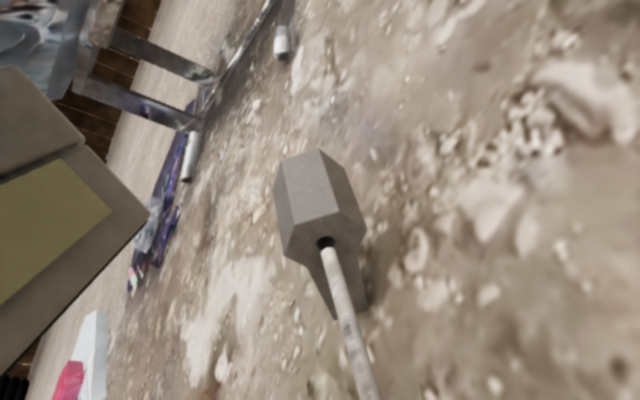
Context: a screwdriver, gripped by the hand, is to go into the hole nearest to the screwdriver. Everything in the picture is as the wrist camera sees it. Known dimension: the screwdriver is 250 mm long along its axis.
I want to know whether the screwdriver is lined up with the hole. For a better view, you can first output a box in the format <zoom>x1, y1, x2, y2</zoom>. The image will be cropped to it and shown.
<zoom>280, 200, 380, 300</zoom>
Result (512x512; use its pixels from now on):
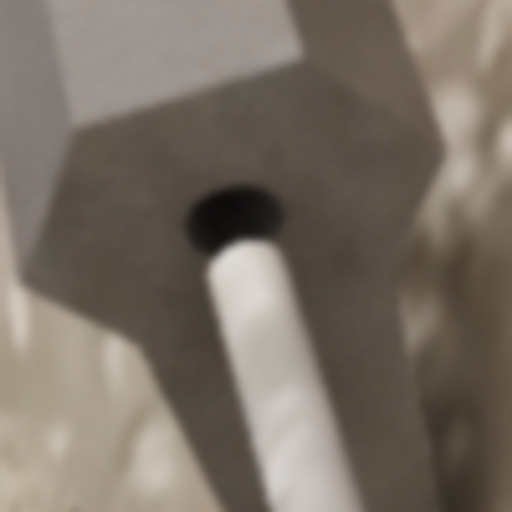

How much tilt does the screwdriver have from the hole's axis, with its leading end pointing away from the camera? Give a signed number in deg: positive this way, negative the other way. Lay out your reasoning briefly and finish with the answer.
Leading end at (247, 271)
30 mm back along its center line: (310, 485)
If it were straight, that would be at (312, 507)
The difference has a component of 20.6 px closer to the camera
At about 6.1 px/mm, that's 20.6 / 6.1 = 3.4 mm
Its rear end leans asin(3.4 / 30) = 7° that way, so its leading end points farther from the camera
Final answer: 7

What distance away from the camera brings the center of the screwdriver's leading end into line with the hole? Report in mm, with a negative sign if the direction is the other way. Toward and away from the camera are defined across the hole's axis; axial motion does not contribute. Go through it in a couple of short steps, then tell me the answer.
Leading end at (247, 271), hole at (234, 221)
Gap along the axis ≈ 8.5 mm
Pushed straight in, it lands at (231, 211)
Its miss has a component of 10.7 px closer to the camera
Scale that way ≈ 6.17 px/mm
Offset = 10.7 / 6.17 = 1.7 mm
Final answer: 1.7

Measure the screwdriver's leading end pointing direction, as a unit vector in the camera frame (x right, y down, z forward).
[-0.18, -0.57, 0.80]

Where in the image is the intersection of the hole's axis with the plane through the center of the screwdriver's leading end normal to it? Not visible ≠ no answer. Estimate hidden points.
(250, 281)
